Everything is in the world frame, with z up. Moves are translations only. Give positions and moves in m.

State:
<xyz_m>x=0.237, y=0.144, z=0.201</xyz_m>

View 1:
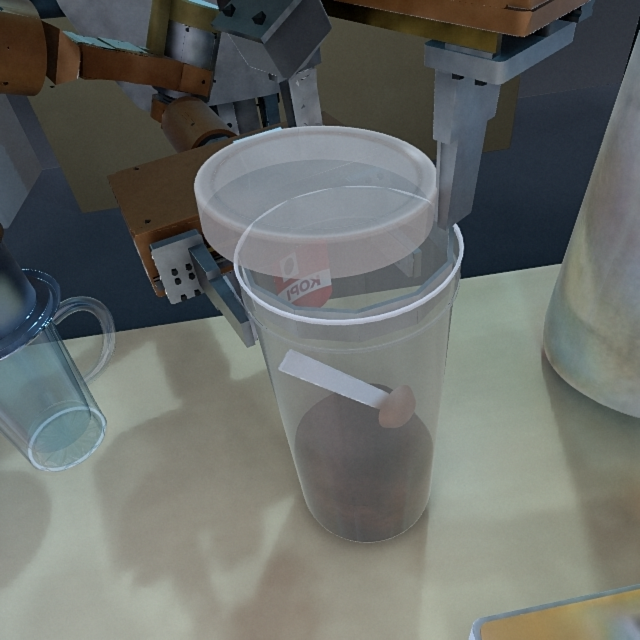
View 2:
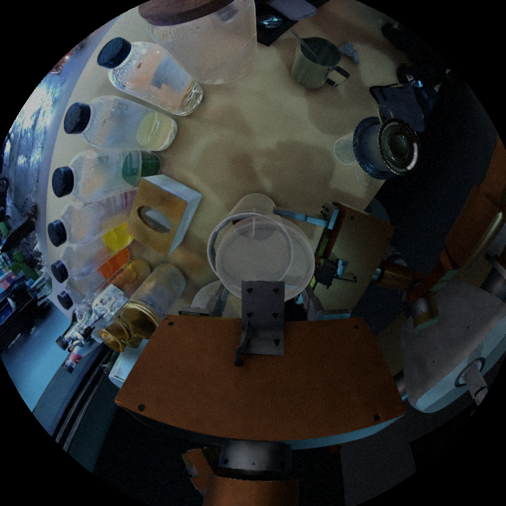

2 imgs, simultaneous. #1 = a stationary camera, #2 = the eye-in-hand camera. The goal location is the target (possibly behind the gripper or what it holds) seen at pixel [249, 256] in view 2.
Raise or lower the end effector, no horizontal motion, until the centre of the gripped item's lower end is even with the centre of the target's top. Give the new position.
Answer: x=0.237, y=0.144, z=0.193

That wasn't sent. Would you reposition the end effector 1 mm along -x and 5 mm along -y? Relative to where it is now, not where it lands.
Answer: x=-0.001, y=-0.005, z=0.000
